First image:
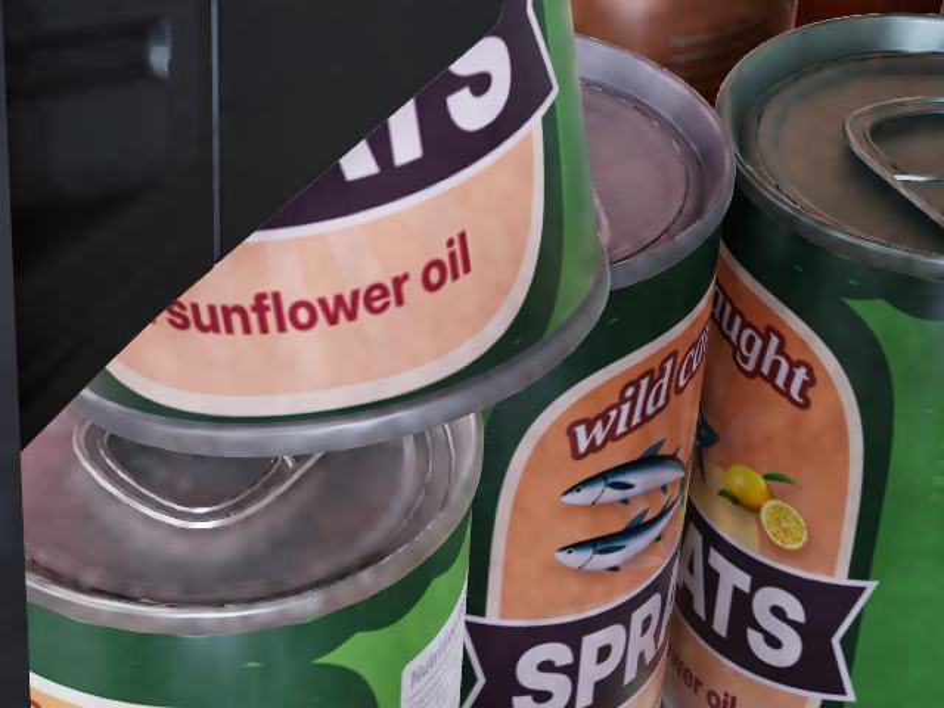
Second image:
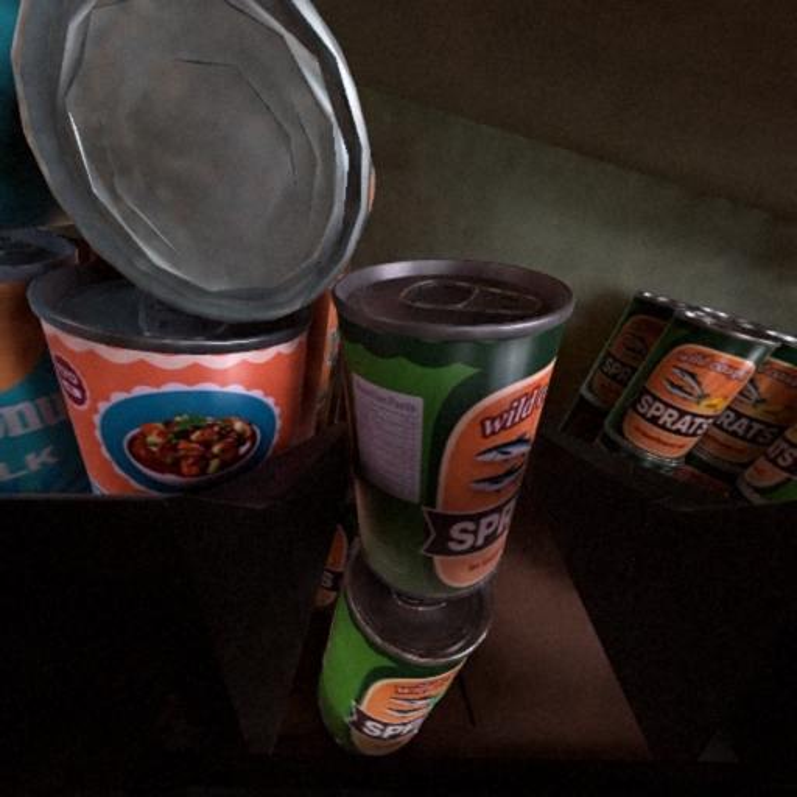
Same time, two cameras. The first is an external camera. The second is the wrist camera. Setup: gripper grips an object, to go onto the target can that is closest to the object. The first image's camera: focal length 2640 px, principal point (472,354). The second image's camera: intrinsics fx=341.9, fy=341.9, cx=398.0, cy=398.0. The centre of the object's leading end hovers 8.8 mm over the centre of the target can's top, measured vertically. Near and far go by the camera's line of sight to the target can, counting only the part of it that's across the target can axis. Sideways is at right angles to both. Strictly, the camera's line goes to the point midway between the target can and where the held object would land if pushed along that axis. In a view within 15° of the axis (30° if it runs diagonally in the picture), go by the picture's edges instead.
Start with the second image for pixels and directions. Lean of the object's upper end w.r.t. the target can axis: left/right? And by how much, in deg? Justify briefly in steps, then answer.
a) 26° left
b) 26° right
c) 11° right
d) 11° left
Lower end at (430,527)
50 mm back along its center line: (438,419)
If it were straight, that would be at (475,418)
The difference has a component of 32.3 px left
At about 3.43 px/mm, that's 32.3 / 3.43 = 9.4 mm
Its upper end leans asin(9.4 / 50) = 11° that way, so its lower end points right
Final answer: d
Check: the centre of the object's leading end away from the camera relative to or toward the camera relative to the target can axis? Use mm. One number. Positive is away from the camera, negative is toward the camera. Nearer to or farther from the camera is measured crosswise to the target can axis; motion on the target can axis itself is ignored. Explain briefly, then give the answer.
The second image: lower end at (430,527), target can at (421,572)
The first image: lower end at (328,312), target can at (202,421)
Let g be the gap along the axis, d the offset away from the second image's camera, and s the offset to the right in the second image
s ≈ -3.2 mm
In the second image it looks 15.3 mm out along the axis: 0.59 g + 0.81 d + 0.02 s = 15.3
In the first image it looks 12.0 mm across the axis (right is positive): 0.99 d + 0.14 s = 12.0
Solving: g = 8.8 mm, d = 12.6 mm
Final answer: 12.6
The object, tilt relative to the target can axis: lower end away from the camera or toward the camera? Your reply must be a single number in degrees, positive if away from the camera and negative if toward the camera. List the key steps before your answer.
If it were straight, the object would be seen about 43° from end-on
It's seen about 36° from end-on
Its upper end leans 43 - 36 = 7° toward the camera, so its lower end points away from the camera
Final answer: 7
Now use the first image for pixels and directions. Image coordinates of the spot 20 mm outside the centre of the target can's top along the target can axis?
(199,246)
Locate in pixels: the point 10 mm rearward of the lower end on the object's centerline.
(312,217)
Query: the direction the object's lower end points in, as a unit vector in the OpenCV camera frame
[0.13, 0.87, 0.47]
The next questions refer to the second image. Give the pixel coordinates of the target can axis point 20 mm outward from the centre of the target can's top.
(436,536)
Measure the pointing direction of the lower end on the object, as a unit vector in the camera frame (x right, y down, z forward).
[0.00, 0.83, 0.55]
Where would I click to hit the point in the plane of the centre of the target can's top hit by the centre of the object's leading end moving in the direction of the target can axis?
(424,542)
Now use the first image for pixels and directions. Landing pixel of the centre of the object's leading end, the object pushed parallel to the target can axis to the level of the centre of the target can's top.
(327,386)
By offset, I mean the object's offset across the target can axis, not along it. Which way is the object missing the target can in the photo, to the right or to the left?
It's missing it to the right.
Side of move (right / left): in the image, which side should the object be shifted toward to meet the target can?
Left
